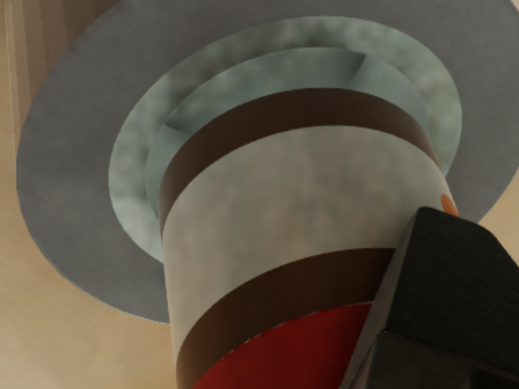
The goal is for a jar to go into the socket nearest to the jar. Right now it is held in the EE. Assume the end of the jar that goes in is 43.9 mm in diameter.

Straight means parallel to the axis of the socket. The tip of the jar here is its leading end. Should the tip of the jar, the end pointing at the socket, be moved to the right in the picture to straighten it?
No
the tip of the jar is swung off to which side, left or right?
right
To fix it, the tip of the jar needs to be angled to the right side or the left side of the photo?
It needs to be angled to the left side.
